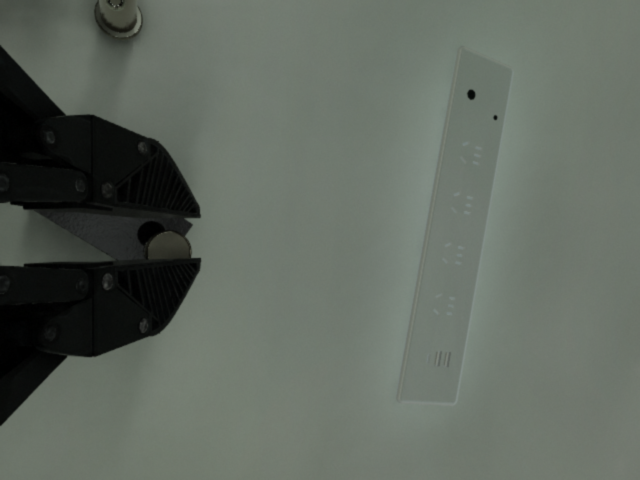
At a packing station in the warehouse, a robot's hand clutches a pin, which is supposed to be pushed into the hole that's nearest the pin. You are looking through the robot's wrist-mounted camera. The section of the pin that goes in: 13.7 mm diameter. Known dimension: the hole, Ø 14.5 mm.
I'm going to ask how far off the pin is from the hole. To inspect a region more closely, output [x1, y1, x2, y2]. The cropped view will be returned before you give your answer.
[100, 210, 210, 320]
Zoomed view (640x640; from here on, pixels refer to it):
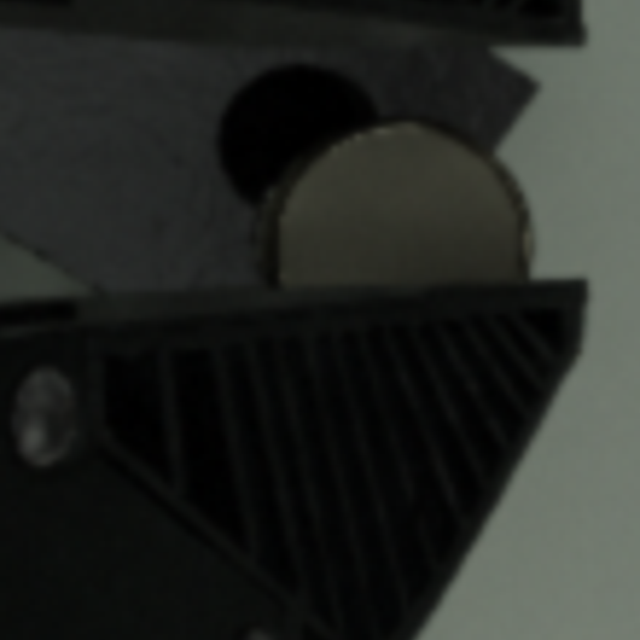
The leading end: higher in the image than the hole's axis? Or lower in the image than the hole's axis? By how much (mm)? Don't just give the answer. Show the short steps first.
Leading end at (330, 239), hole at (302, 143)
Gap along the axis ≈ 2.6 mm
Pushed straight in, it lands at (328, 237)
Its miss has a component of 94.8 px down in the image
Scale that way ≈ 10.86 px/mm
Offset = 94.8 / 10.86 = 8.7 mm
Answer: 8.7 mm lower
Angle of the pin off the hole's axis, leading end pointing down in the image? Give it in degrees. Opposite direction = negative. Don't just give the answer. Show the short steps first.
Leading end at (330, 239)
50 mm back along its center line: (382, 244)
If it were straight, that would be at (368, 283)
The difference has a component of 38.9 px up in the image
At about 13.47 px/mm, that's 38.9 / 13.47 = 2.9 mm
Its rear end leans asin(2.9 / 50) = 3° that way, so its leading end points down in the image
Answer: 3
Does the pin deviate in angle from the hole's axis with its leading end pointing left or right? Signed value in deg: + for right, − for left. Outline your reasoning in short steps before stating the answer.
Leading end at (330, 239)
50 mm back along its center line: (382, 244)
If it were straight, that would be at (368, 283)
The difference has a component of 15.2 px right
At about 14.23 px/mm, that's 15.2 / 14.23 = 1.1 mm
Its rear end leans asin(1.1 / 50) = 1° that way, so its leading end points left
Answer: -1
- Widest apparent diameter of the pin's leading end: 159 px
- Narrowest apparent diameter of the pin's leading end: 149 px
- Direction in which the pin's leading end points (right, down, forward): [-0.40, 0.02, 0.91]
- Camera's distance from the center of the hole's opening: 26.1 cm
